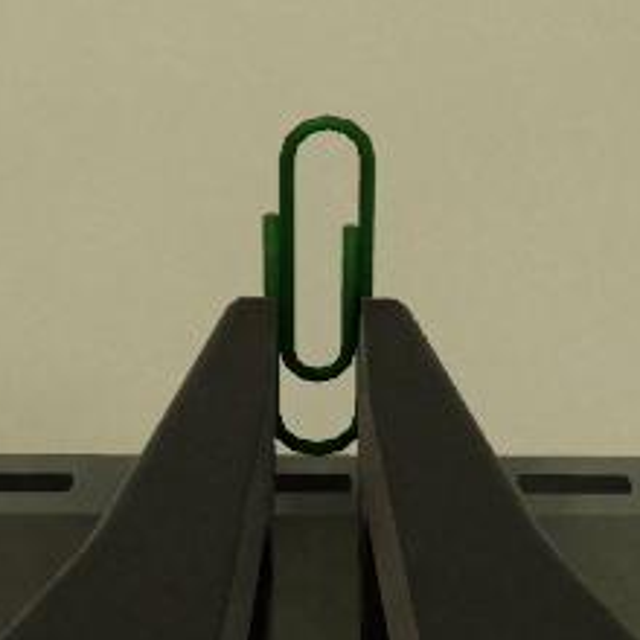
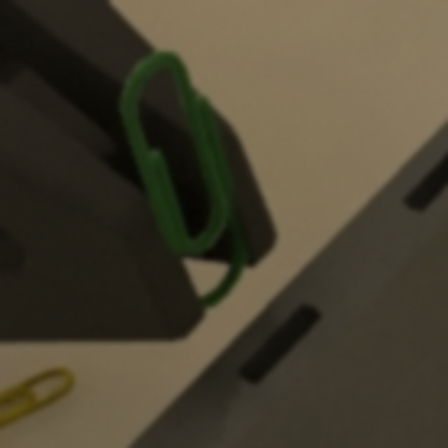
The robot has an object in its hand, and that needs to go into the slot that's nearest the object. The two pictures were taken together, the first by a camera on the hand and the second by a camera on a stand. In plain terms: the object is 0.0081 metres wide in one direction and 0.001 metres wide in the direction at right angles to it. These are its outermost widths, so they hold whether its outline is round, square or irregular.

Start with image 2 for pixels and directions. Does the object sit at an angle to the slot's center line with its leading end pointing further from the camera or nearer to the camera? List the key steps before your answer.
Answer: Leading end at (223, 296)
20 mm back along its center line: (175, 138)
If it were straight, that would be at (182, 142)
The difference has a component of 6.0 px further from the camera
At about 9.52 px/mm, that's 6.0 / 9.52 = 0.6 mm
Its back end leans asin(0.6 / 20) = 2° that way, so its leading end points nearer to the camera
=> nearer

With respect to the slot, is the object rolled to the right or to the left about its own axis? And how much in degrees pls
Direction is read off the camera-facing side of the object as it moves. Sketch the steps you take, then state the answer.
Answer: Across its leading end, its midline runs from (201, 319) to (245, 272)
Matched to the slot, that would run from (200, 319) to (246, 273)
So it's rolled about 1° to the right
=> right, 1 deg

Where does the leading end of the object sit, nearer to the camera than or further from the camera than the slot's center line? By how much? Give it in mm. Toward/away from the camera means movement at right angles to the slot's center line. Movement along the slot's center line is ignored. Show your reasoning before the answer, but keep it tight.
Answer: Image 2: leading end at (223, 296), slot at (280, 343)
Image 1: leading end at (317, 455), slot at (295, 483)
Let g be the gap along the axis, d the offset away from image 2's camera, and s the offset to the right in image 2
s ≈ -3.7 mm
In image 2 it looks 5.0 mm out along the axis: 0.59 g + 0.81 d + 0.01 s = 5.0
In image 1 it looks 2.0 mm out along the axis: 0.78 g - 0.5 d + 0.38 s = 2.0
Solving: g = 5.7 mm, d = 2.1 mm
=> further, 2.1 mm

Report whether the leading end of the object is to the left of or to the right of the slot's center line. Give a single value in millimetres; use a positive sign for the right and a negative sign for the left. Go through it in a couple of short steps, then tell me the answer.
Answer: Leading end at (223, 296), slot at (280, 343)
Gap along the axis ≈ 5.7 mm
Pushed straight in, it lands at (234, 335)
Its miss has a component of 42.7 px to the left
Scale that way ≈ 11.6 px/mm
Offset = 42.7 / 11.6 = 3.7 mm
=> -3.7
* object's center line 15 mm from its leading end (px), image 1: (318, 288)
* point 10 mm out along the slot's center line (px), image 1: (295, 376)
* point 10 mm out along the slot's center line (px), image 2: (263, 272)
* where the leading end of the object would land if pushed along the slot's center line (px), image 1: (316, 516)
